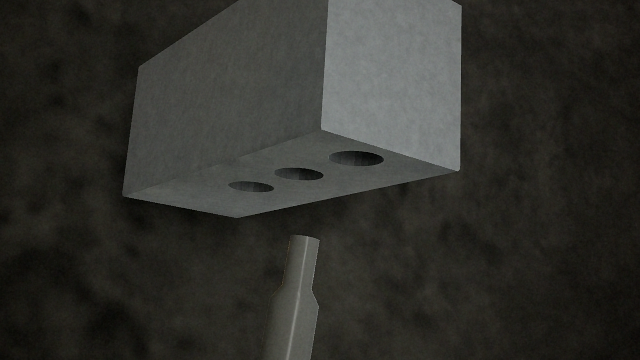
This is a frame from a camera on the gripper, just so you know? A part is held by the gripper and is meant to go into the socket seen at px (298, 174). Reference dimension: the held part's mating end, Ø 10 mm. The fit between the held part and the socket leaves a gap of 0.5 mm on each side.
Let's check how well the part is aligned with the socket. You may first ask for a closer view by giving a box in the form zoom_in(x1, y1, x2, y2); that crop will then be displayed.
zoom_in(180, 0, 540, 360)
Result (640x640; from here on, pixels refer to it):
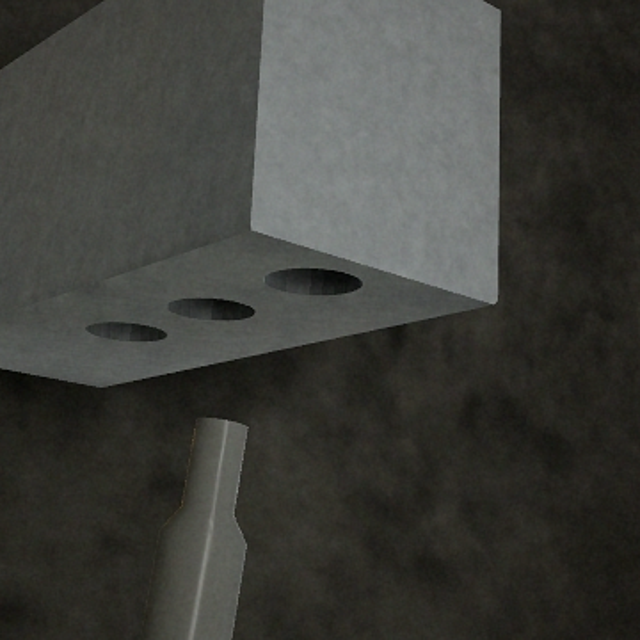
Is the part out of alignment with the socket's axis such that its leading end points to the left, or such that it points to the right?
Right
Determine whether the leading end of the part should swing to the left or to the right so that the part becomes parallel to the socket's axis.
Left
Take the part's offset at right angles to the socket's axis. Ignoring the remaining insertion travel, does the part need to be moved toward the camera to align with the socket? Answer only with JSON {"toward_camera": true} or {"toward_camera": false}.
{"toward_camera": false}
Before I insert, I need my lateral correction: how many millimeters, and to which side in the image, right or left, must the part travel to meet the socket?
2 mm, left
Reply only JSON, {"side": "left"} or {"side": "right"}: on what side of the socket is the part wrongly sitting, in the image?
{"side": "right"}
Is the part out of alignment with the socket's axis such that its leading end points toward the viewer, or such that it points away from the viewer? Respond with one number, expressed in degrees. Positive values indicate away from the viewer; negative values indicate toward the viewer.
-1.5
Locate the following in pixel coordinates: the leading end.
(222, 423)
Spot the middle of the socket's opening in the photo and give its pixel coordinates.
(210, 309)
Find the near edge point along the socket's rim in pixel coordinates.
(211, 298)
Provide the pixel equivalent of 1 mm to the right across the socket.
8.1
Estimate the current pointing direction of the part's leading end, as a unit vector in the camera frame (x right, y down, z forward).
[0.16, -0.96, 0.22]
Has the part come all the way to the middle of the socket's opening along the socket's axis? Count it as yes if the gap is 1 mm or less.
No
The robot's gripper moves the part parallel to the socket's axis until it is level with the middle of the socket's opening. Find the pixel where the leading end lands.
(230, 294)
